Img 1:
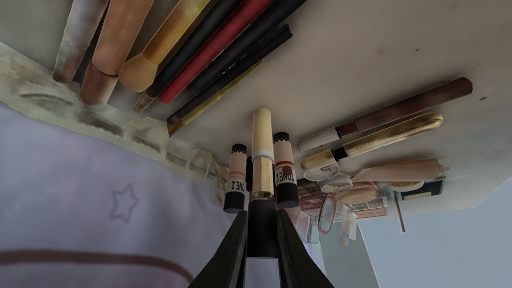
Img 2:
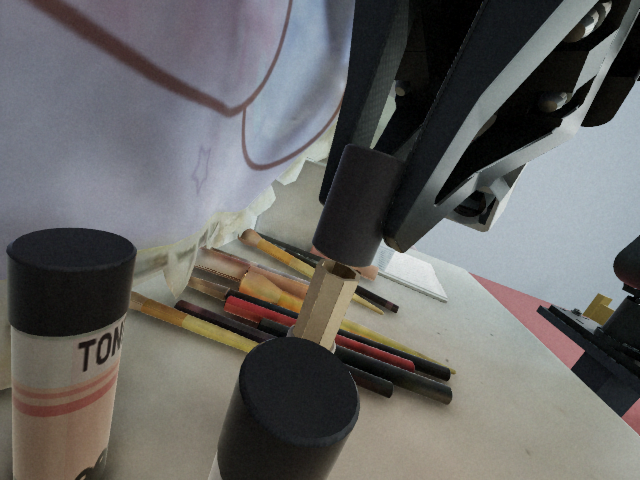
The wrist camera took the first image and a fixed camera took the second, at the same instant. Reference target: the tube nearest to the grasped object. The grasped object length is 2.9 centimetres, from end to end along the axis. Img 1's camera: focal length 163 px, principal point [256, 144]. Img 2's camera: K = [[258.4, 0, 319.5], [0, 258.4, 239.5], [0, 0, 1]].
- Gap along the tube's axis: 5.4 mm
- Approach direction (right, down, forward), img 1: [0.01, -0.79, 0.61]
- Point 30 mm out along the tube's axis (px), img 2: [377, 173]

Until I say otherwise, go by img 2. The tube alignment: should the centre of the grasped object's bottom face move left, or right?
Right
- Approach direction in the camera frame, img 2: [-0.32, 0.90, 0.28]
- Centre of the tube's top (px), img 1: [263, 194]
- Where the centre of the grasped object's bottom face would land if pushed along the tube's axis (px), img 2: [334, 269]
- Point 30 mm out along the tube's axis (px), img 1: [263, 248]
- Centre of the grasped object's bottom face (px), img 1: [262, 203]

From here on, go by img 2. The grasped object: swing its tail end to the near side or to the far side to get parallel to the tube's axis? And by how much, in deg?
Near side, 0.7°
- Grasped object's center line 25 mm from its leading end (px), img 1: [262, 249]
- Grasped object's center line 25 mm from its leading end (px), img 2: [373, 170]
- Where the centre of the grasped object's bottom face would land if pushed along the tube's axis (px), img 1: [262, 195]
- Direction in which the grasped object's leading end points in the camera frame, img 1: [0.02, -0.79, 0.62]
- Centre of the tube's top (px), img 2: [339, 269]

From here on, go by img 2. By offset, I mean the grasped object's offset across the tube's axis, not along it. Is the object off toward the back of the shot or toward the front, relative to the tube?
Toward the front

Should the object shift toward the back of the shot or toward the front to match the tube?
Toward the back
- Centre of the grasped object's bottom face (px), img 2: [340, 253]

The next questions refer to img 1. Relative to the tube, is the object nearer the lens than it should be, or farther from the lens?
Farther

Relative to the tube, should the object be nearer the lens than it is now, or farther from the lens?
Nearer
